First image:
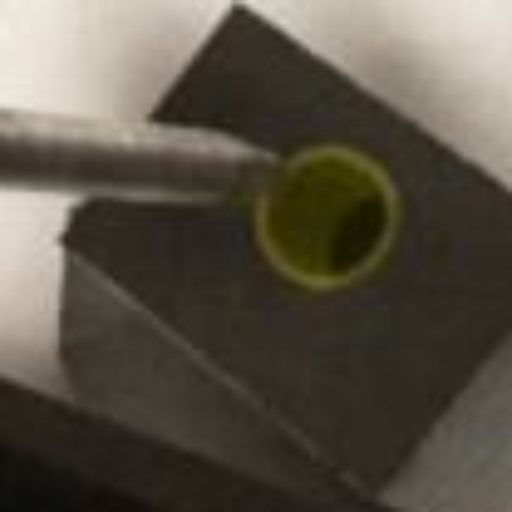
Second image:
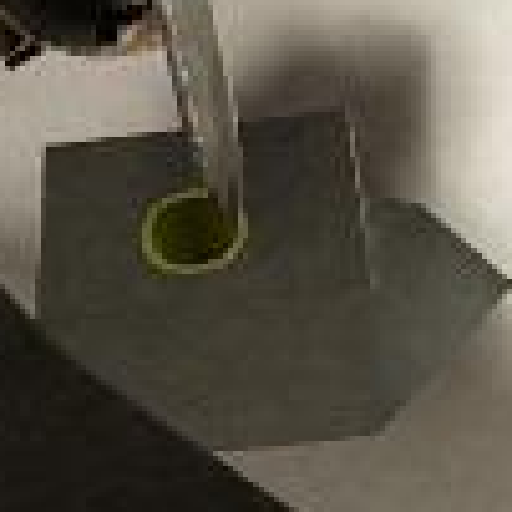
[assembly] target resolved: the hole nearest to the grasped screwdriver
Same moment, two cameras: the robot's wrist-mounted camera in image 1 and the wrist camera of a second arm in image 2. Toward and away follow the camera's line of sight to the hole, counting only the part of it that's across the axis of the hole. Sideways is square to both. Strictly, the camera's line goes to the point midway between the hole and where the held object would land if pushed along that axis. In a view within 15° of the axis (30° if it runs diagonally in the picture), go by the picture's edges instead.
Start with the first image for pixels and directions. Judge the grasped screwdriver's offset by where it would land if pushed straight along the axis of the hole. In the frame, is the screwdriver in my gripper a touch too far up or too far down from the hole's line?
up
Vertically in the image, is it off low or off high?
High
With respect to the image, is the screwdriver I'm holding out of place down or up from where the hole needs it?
up
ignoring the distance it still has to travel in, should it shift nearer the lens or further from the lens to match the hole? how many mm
nearer the lens, 4 mm
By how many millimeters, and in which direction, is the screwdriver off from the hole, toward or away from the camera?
4 mm away from the camera
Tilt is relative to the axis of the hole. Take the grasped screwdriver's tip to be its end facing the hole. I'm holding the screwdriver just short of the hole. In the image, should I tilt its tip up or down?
Down
